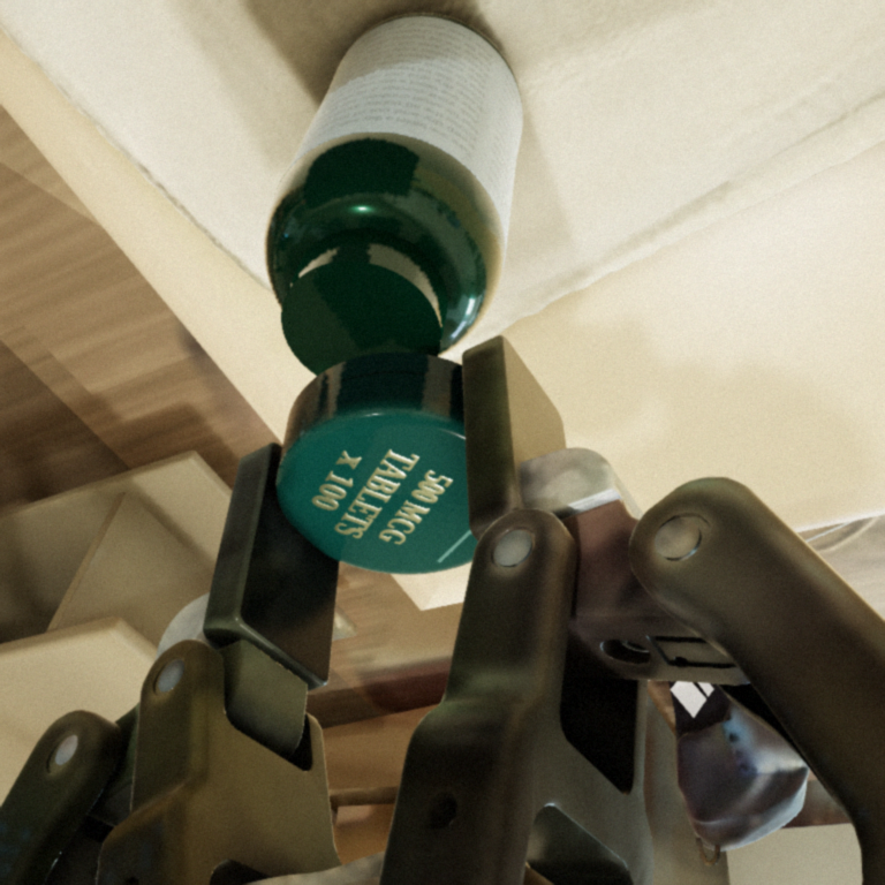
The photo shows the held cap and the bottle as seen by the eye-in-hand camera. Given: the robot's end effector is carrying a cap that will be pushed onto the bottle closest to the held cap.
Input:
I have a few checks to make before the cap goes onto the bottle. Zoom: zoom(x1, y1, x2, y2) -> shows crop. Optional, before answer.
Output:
zoom(150, 100, 640, 590)
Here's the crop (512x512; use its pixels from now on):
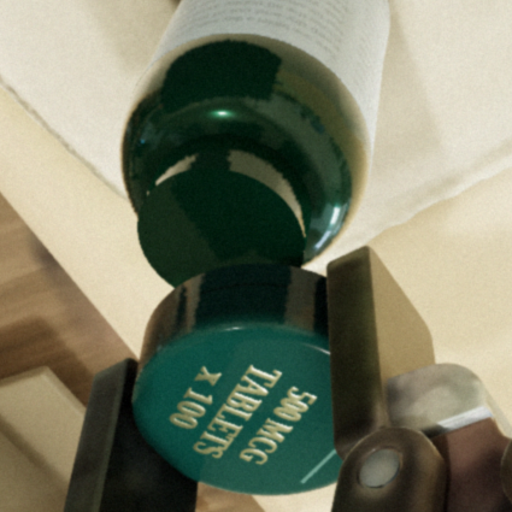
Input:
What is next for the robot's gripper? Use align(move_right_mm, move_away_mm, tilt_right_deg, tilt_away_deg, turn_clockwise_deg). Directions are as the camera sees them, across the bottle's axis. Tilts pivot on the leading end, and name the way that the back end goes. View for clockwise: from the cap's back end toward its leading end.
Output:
align(-12.5, -1.4, -5, 0, 0)
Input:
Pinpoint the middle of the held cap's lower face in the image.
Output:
[266, 356]
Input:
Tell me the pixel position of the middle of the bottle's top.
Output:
[220, 241]
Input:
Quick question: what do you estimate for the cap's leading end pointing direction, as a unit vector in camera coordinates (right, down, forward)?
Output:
[0.03, -0.71, 0.71]
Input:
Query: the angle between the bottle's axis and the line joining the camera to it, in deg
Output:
38 degrees
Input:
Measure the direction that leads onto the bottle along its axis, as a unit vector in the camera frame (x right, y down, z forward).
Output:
[0.11, -0.69, 0.71]
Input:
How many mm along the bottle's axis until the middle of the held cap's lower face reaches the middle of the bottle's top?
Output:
24.2 mm
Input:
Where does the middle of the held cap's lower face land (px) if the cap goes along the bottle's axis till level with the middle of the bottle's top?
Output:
[286, 264]
